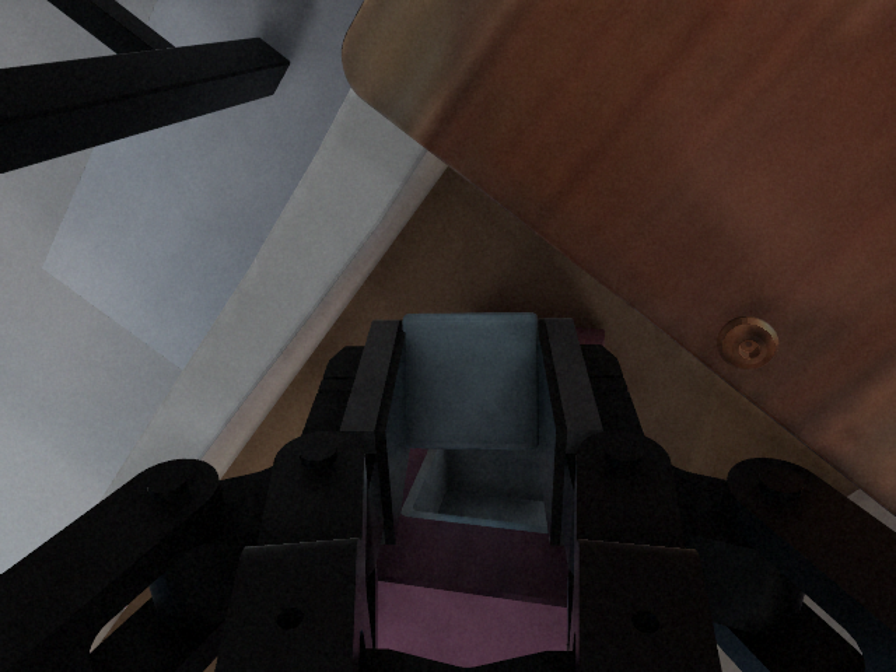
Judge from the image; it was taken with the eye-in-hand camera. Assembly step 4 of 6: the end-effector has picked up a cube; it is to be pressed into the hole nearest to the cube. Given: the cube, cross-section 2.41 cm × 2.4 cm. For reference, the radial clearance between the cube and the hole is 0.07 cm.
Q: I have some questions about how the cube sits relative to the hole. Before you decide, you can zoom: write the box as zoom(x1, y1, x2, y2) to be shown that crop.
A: zoom(290, 270, 640, 620)
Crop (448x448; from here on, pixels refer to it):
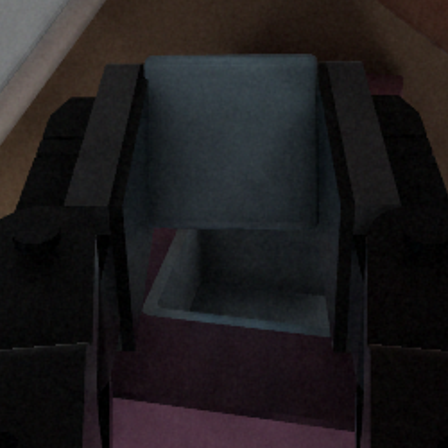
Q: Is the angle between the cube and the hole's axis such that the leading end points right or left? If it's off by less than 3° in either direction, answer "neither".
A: neither
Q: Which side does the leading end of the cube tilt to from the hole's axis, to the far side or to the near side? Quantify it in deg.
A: near side, 24°
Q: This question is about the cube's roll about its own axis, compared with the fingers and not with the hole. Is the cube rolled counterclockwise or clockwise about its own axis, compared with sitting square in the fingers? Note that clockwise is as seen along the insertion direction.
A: clockwise
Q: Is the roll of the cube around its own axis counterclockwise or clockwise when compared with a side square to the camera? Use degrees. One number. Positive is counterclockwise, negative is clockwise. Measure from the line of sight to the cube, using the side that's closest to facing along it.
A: -4
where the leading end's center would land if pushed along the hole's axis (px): [238, 262]
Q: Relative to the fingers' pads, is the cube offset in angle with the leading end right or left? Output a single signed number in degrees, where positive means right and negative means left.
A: 0
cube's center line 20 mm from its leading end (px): [236, 82]
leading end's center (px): [237, 216]
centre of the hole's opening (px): [257, 264]
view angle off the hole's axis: 54°
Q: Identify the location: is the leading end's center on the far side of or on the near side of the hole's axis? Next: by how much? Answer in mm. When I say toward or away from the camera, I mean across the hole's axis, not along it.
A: far side, 1 mm
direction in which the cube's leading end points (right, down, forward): [0.01, 1.00, 0.02]
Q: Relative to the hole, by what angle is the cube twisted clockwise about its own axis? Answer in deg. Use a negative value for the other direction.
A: -7
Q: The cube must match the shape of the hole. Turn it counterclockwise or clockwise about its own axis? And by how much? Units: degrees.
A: clockwise, 7°
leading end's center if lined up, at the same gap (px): [257, 218]
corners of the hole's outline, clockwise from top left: [196, 211], [348, 226], [332, 328], [155, 307]
